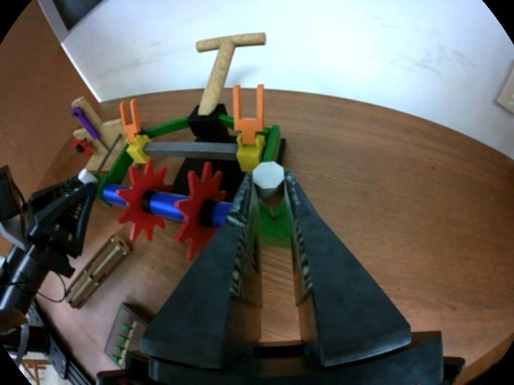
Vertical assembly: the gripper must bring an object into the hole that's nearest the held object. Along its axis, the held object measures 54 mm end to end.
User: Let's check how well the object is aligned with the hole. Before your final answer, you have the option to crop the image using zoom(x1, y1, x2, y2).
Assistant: zoom(230, 150, 330, 250)
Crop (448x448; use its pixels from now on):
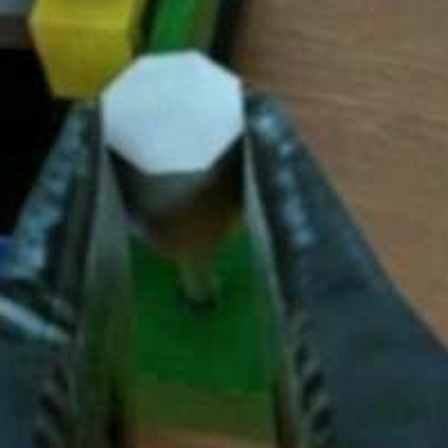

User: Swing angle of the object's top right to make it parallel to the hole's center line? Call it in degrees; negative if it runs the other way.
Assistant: 0

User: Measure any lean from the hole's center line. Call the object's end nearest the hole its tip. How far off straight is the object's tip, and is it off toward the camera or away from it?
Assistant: 4°, away from the camera
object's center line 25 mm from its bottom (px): (191, 229)
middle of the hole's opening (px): (201, 298)
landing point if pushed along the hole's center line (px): (202, 300)
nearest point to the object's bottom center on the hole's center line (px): (201, 295)
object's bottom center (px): (201, 297)
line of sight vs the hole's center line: 24°
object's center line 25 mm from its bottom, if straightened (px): (188, 219)
